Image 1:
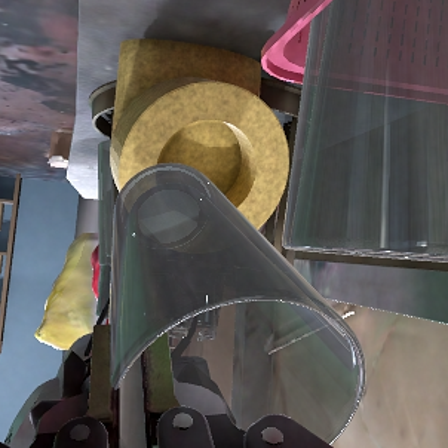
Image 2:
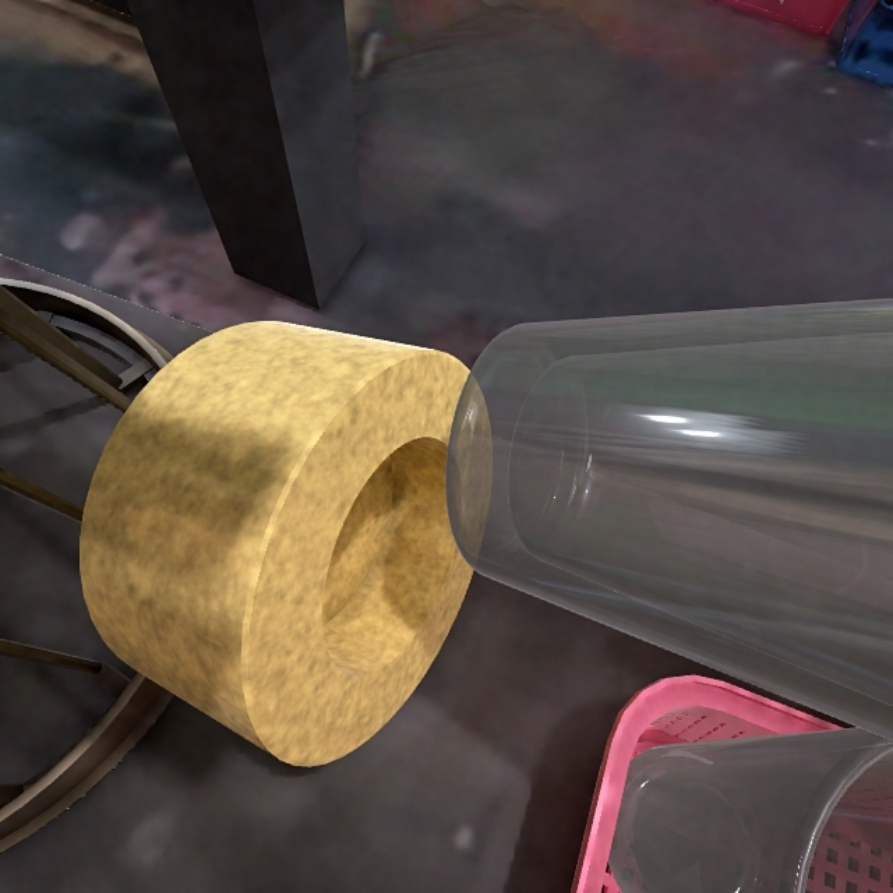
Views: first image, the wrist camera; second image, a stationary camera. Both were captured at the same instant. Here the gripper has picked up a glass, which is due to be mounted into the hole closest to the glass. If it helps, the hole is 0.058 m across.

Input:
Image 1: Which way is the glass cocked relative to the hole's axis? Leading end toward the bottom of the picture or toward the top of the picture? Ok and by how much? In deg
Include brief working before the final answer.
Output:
Leading end at (166, 211)
50 mm back along its center line: (186, 265)
If it were straight, that would be at (192, 250)
The difference has a component of 14.5 px toward the bottom of the picture
At about 2.24 px/mm, that's 14.5 / 2.24 = 6.5 mm
Its tail end leans asin(6.5 / 50) = 7° that way, so its leading end points toward the top of the picture
Answer: 7° up
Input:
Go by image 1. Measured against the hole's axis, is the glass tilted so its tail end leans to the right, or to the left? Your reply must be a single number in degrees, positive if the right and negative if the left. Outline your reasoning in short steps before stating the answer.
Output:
Leading end at (166, 211)
50 mm back along its center line: (186, 265)
If it were straight, that would be at (192, 250)
The difference has a component of 5.4 px to the left
At about 2.37 px/mm, that's 5.4 / 2.37 = 2.3 mm
Its tail end leans asin(2.3 / 50) = 3° that way, so its leading end points to the right
Answer: -3
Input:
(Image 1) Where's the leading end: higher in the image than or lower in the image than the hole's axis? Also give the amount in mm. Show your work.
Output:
Leading end at (166, 211), hole at (207, 172)
Gap along the axis ≈ 21.8 mm
Pushed straight in, it lands at (157, 198)
Its miss has a component of 23.7 px toward the bottom of the picture
Scale that way ≈ 1.74 px/mm
Offset = 23.7 / 1.74 = 13.6 mm
Answer: 13.6 mm lower
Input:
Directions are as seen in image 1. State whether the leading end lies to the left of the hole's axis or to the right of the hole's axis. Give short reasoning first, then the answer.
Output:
Leading end at (166, 211), hole at (207, 172)
Gap along the axis ≈ 21.8 mm
Pushed straight in, it lands at (157, 198)
Its miss has a component of 48.8 px to the left
Scale that way ≈ 1.76 px/mm
Offset = 48.8 / 1.76 = 27.7 mm
Answer: left
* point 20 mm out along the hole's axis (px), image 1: (218, 181)
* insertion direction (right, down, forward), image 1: [-0.19, -0.26, 0.95]
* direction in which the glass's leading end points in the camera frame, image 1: [-0.14, -0.39, 0.91]
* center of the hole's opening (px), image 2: (403, 555)
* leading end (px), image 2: (511, 451)
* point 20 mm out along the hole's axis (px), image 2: (477, 583)
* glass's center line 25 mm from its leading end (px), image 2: (626, 469)
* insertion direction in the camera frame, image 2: [-0.86, -0.23, 0.45]
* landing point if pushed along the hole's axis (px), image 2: (425, 429)
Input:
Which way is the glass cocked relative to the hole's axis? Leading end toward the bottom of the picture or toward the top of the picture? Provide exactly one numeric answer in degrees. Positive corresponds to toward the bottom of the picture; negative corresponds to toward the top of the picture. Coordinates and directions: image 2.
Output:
4
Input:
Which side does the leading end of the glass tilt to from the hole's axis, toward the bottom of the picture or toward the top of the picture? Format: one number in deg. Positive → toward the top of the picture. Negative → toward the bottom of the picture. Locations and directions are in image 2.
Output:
-4
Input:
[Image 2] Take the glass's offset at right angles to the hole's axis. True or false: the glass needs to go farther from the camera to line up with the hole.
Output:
True
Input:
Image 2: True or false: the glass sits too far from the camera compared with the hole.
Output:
False
